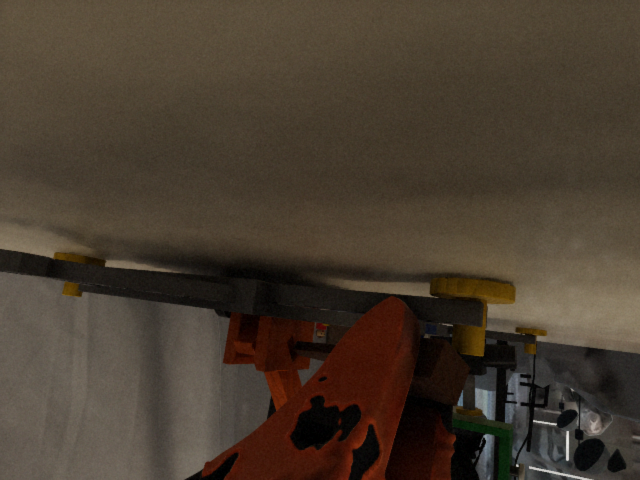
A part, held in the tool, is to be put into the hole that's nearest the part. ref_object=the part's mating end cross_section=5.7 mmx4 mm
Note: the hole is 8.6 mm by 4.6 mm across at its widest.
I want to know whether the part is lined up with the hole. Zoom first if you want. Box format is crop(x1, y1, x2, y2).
crop(260, 300, 360, 400)
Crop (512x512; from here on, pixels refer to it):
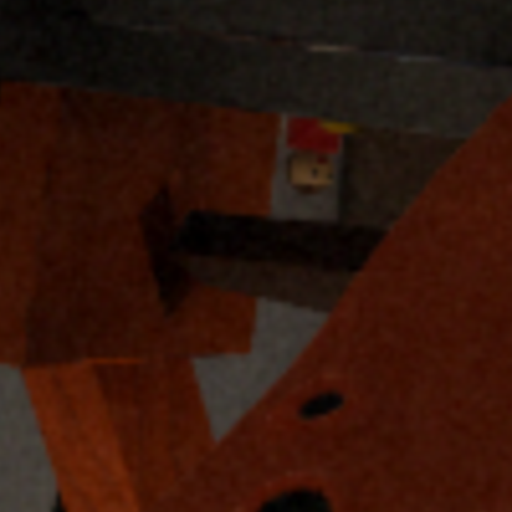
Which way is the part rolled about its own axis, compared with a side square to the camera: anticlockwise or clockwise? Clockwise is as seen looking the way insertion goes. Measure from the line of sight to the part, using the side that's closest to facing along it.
clockwise
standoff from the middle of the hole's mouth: 2.2 mm
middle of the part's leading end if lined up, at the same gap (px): (194,249)
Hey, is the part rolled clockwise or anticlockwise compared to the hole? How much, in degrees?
Unclear from this view: probably between 5 degrees anticlockwise and 36 degrees anticlockwise. A closer look or another angle would help.
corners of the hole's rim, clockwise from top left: (173,180), (199,271), (168,310), (141,218)
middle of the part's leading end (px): (196,247)
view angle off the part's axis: 35 degrees
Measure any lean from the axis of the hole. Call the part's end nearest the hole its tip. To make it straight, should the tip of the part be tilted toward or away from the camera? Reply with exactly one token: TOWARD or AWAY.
TOWARD
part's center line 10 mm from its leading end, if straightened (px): (307,264)
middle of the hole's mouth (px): (171,245)
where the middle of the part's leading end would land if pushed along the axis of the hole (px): (172,243)
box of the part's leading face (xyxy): [162, 207, 229, 287]
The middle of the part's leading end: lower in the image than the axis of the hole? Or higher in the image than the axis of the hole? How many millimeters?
higher, 0.2 mm
